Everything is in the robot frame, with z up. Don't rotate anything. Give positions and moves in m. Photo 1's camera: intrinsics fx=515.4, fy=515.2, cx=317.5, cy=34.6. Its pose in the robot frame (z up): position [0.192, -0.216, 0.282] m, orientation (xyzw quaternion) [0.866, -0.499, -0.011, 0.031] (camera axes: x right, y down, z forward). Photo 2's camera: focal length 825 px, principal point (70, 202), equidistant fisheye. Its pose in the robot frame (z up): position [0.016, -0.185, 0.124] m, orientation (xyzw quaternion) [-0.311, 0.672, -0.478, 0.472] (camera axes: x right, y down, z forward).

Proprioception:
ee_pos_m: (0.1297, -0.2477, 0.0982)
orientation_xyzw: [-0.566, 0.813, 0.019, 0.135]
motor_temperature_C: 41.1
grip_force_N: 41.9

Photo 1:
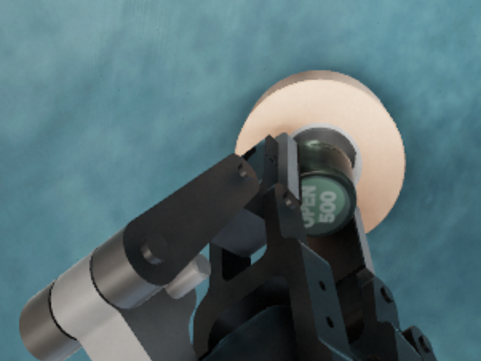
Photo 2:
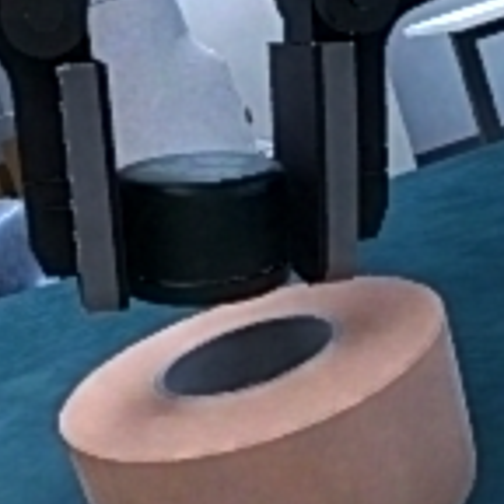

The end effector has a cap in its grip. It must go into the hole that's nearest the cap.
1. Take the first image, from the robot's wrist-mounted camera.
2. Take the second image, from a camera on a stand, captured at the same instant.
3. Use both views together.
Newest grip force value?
41.9 N

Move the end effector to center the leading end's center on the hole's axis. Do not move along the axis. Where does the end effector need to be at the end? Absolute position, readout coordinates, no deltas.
(0.1296, -0.2510, 0.0982)

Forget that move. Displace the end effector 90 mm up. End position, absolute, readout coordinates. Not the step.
(0.1297, -0.2477, 0.1882)
